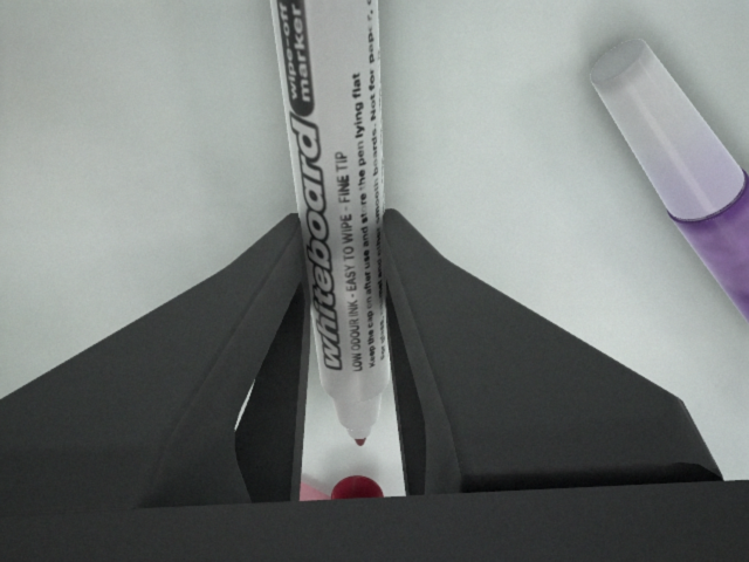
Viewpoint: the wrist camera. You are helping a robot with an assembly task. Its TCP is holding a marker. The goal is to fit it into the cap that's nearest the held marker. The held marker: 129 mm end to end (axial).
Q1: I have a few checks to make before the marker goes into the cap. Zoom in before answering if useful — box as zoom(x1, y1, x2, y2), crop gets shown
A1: zoom(250, 320, 460, 530)
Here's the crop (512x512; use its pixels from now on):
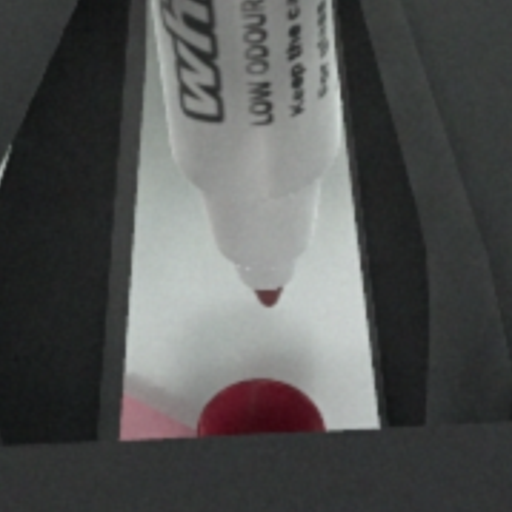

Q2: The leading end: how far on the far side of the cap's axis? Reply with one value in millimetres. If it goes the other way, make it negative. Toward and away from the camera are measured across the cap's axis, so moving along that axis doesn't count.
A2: -2.0

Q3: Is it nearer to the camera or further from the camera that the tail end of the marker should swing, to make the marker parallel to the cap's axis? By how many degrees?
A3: Further, 1.4°

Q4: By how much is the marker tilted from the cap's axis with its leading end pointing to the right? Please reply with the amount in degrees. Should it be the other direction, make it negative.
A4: 5.7

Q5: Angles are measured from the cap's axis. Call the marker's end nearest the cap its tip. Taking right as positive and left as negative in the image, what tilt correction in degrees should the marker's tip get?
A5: -5.7°
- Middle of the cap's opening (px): (261, 432)
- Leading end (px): (269, 305)
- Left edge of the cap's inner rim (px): (203, 427)
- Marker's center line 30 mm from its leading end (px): (253, 103)
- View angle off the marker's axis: 38.2°
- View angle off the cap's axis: 34.5°
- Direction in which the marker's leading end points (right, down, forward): [0.04, 0.81, 0.58]
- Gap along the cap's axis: 25.5 mm
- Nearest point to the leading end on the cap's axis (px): (272, 291)
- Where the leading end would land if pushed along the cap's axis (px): (258, 447)
